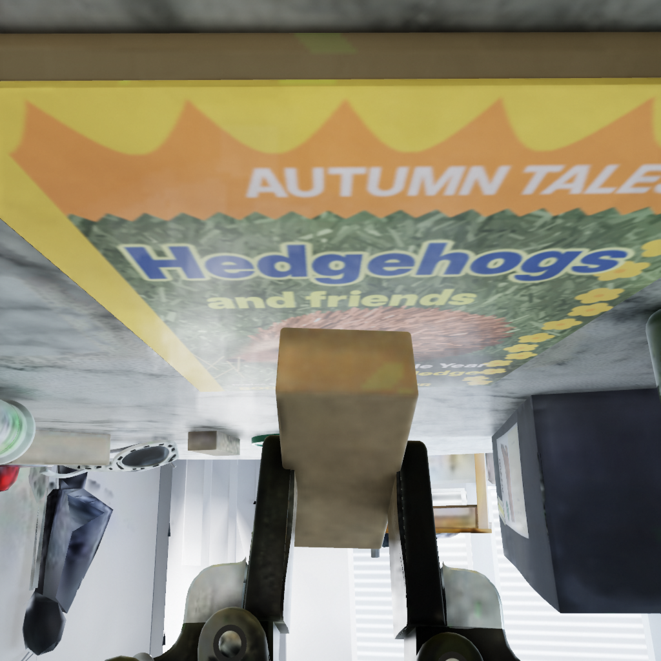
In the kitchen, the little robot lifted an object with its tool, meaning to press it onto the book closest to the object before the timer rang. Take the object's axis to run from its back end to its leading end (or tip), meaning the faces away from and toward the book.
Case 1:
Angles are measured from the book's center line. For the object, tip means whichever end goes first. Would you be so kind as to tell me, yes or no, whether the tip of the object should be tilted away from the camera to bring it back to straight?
No

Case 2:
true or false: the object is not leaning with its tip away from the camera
false

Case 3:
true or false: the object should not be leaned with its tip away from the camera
true

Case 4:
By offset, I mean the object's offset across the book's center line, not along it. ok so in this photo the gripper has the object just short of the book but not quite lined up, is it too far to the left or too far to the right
too far to the left

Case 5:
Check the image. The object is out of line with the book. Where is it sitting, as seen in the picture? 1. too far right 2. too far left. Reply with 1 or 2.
2

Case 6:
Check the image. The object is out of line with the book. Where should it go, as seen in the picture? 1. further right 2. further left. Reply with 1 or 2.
1

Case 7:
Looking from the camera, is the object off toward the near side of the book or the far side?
Near side

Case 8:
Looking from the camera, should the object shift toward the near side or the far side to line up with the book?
Far side
